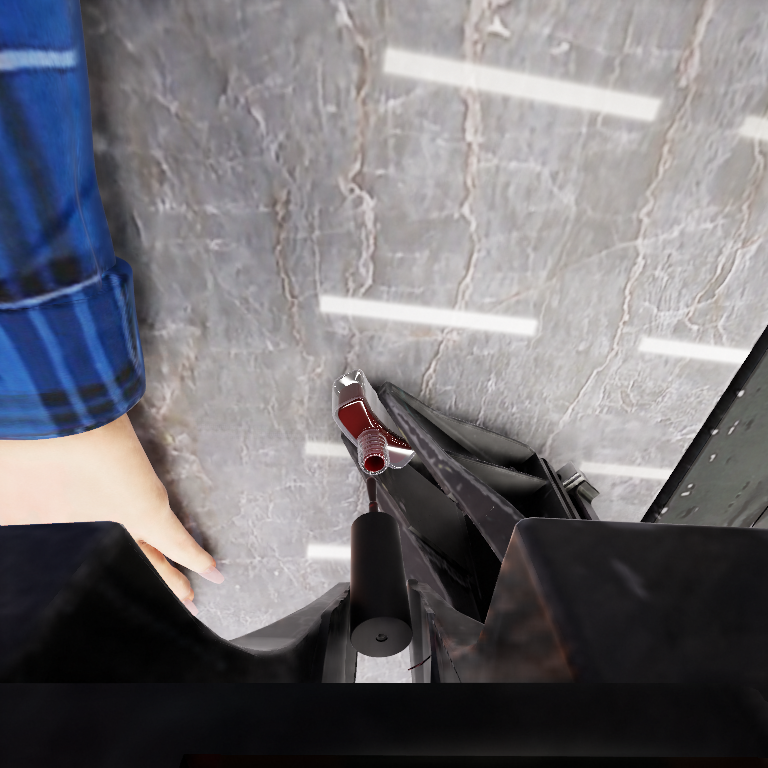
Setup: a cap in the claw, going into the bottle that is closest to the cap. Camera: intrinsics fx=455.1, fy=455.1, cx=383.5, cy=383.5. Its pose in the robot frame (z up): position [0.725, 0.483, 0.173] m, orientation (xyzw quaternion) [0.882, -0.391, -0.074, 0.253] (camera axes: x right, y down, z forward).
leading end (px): (371, 480)
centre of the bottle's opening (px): (374, 463)
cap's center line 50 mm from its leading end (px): (378, 599)
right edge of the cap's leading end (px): (376, 479)
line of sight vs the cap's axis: 37 deg
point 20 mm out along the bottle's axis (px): (377, 502)
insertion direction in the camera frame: [-0.07, -0.50, 0.86]
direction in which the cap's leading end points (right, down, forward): [-0.06, -0.43, 0.90]
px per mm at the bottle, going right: 2.7
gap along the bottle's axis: 0.009 m
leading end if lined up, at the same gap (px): (375, 479)
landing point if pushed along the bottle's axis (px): (370, 464)
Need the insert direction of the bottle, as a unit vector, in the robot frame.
[0.00, 0.00, -1.00]
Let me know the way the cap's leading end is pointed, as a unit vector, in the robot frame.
[-0.06, -0.06, -1.00]
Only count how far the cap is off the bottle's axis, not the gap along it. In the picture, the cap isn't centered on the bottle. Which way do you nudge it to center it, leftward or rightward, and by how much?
Rightward, 2 mm
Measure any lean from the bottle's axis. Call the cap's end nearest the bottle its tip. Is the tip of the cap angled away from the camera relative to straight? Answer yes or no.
yes
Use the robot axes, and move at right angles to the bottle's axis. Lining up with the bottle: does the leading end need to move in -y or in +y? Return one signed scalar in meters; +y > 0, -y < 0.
-0.001
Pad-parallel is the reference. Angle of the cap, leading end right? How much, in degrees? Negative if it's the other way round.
-4
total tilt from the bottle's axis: 5 deg
